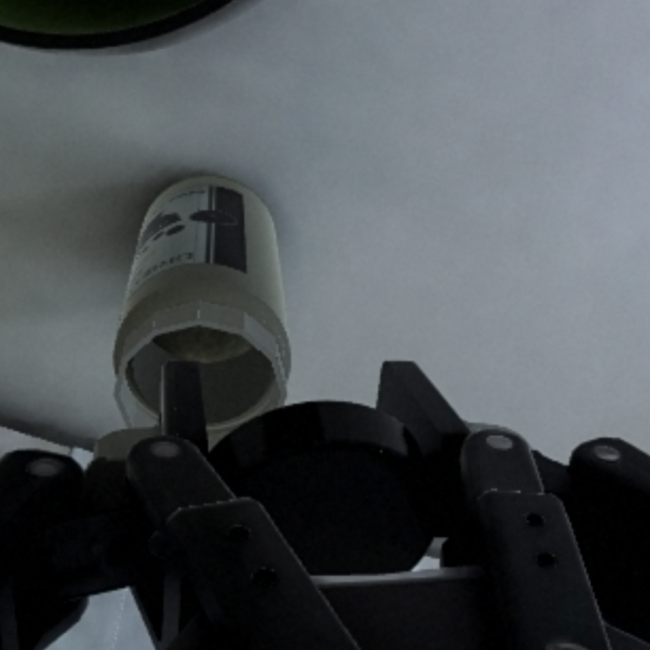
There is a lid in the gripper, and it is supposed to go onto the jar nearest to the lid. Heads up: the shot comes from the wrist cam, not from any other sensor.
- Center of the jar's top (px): (200, 395)
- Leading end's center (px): (309, 494)
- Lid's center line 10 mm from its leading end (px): (317, 533)
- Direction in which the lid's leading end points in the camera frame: [-0.01, -0.50, 0.87]
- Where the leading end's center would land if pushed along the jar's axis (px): (297, 387)
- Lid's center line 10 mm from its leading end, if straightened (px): (313, 532)
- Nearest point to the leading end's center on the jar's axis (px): (193, 502)

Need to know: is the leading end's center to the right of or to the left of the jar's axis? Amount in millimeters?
Right, 22 mm

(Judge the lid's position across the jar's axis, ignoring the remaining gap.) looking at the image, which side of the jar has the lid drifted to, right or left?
right

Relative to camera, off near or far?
Near

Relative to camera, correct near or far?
Far

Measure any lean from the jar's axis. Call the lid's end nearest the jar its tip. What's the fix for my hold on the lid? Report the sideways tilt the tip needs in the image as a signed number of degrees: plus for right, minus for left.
4.8°

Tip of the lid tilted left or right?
Left

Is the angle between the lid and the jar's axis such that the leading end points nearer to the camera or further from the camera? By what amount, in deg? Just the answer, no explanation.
Nearer, 2.3 degrees

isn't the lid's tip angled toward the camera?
yes
